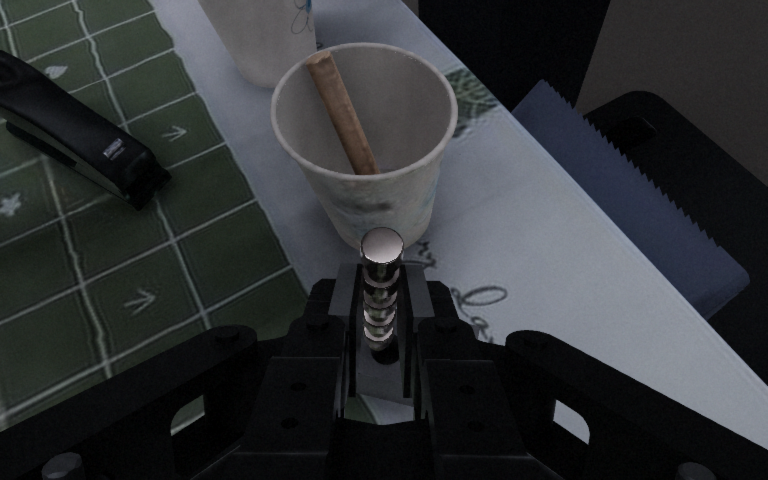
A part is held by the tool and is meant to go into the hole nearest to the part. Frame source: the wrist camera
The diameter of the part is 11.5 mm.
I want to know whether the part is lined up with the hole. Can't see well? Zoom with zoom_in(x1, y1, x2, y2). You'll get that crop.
zoom_in(320, 290, 420, 390)
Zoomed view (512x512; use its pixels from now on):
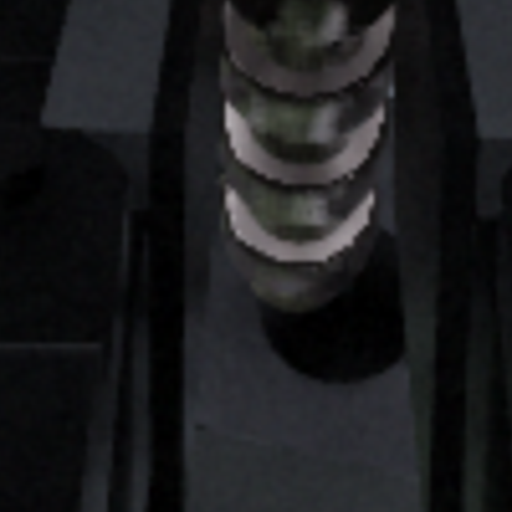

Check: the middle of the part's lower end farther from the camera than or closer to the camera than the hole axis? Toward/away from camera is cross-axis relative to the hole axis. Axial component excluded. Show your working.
Leading end at (297, 263), hole at (342, 299)
Gap along the axis ≈ 2.5 mm
Pushed straight in, it lands at (299, 273)
Its miss has a component of 35.5 px farther from the camera
Scale that way ≈ 12.48 px/mm
Offset = 35.5 / 12.48 = 2.8 mm
Answer: Farther

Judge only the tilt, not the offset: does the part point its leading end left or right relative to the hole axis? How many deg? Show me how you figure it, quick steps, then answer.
Leading end at (297, 263)
30 mm back along its center line: (303, 119)
If it were straight, that would be at (259, 118)
The difference has a component of 42.2 px right
At about 14.92 px/mm, that's 42.2 / 14.92 = 2.8 mm
Its upper end leans asin(2.8 / 30) = 5° that way, so its leading end points left
Answer: 5° left

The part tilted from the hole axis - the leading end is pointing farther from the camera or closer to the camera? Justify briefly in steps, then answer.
If it were straight, the part would be seen about 19° from end-on
It's seen about 18° from end-on
Its upper end leans 19 - 18 = 1° closer to the camera, so its leading end points farther from the camera
Answer: Farther

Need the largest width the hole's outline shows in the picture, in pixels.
169

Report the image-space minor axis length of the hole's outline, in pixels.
162
